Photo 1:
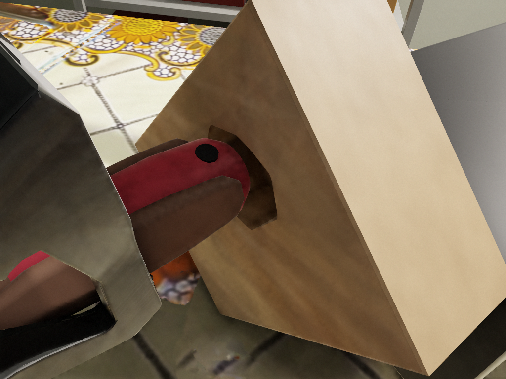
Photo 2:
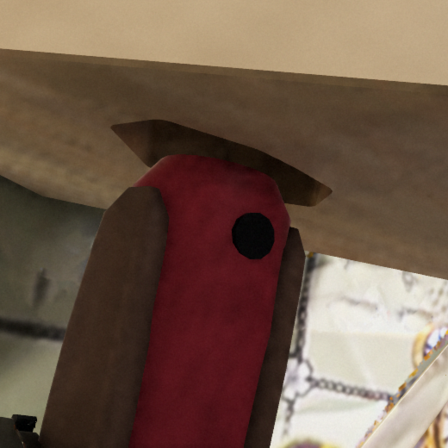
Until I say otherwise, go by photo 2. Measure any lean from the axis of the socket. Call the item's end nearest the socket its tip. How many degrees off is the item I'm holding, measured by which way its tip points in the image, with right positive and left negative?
-3.9°

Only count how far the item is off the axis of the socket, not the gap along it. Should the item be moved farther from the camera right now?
Yes
